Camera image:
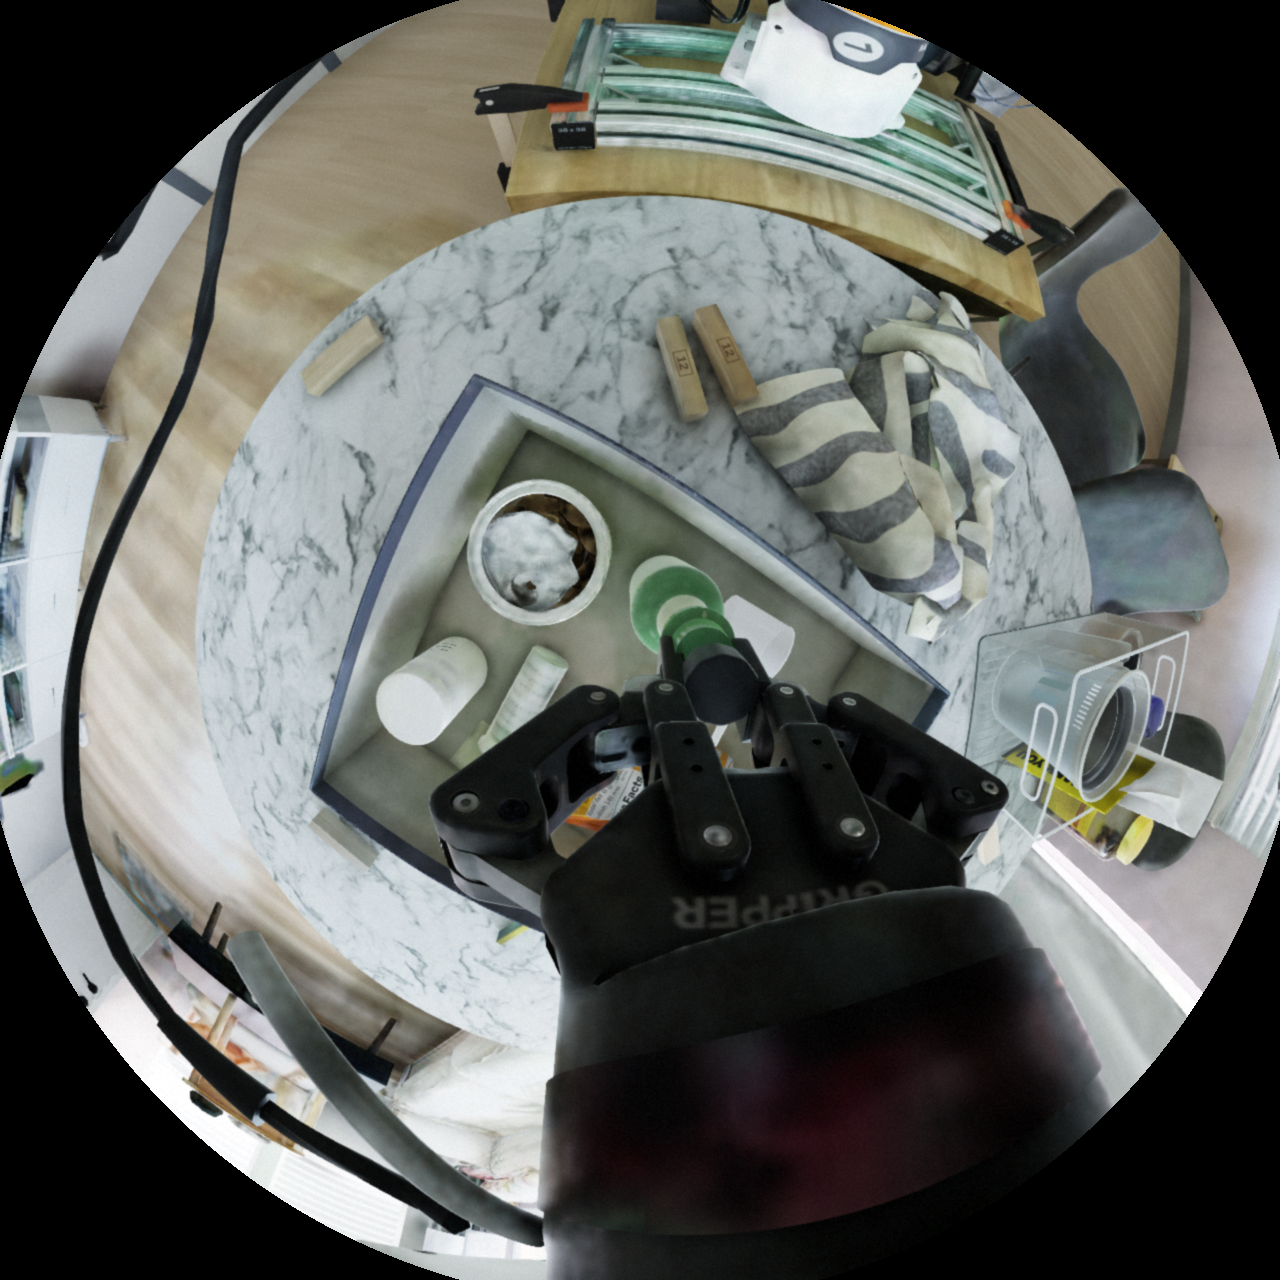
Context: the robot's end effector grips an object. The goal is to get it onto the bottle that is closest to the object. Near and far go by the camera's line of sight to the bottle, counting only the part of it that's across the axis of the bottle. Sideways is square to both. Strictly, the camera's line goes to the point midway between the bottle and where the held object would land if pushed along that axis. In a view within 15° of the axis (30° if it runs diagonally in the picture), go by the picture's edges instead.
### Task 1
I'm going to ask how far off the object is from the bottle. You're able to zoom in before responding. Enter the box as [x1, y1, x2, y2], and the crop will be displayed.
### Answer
[630, 590, 780, 740]
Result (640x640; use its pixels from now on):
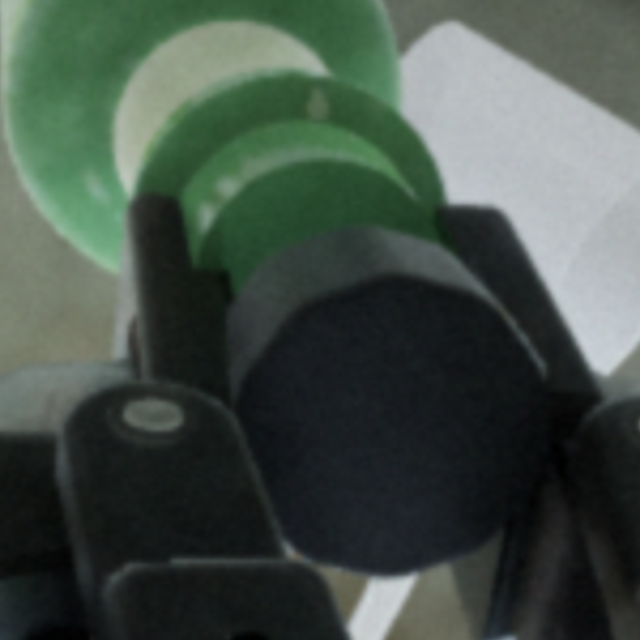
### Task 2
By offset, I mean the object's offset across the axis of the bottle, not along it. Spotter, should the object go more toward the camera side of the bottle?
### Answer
Yes
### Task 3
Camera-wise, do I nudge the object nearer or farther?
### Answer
nearer
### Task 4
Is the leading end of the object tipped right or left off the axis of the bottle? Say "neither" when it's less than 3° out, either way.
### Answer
neither
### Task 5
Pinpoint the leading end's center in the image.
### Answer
(357, 368)
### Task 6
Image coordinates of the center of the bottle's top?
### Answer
(320, 285)
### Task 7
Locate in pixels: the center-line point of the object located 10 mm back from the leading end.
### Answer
(380, 413)
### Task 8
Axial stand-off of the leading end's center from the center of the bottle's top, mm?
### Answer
6 mm
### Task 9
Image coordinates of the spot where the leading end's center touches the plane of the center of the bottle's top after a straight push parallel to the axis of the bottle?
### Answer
(343, 344)
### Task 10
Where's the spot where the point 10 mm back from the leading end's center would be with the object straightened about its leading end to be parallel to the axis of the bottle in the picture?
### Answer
(382, 412)
